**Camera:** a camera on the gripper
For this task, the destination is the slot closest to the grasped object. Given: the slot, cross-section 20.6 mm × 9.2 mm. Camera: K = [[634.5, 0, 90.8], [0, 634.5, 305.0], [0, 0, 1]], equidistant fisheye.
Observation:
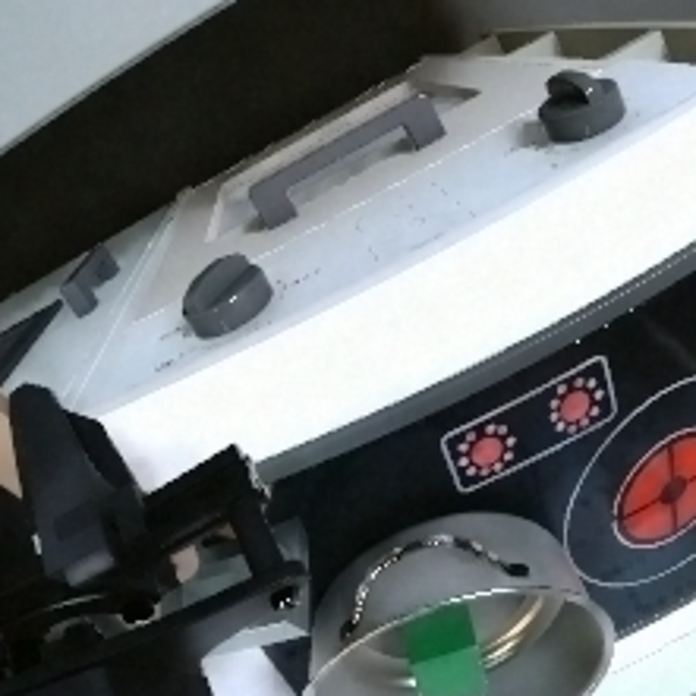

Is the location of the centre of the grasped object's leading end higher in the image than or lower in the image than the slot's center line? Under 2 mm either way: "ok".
ok

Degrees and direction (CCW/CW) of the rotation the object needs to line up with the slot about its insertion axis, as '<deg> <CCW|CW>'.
17 CW

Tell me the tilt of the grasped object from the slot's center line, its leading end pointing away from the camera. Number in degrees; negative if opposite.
-3
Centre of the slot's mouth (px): [209, 590]
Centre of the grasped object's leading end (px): [181, 571]
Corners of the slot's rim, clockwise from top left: [181, 585], [237, 570], [239, 596], [182, 610]
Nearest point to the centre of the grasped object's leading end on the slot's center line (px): [190, 579]
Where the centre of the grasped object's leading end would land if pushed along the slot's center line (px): [200, 583]
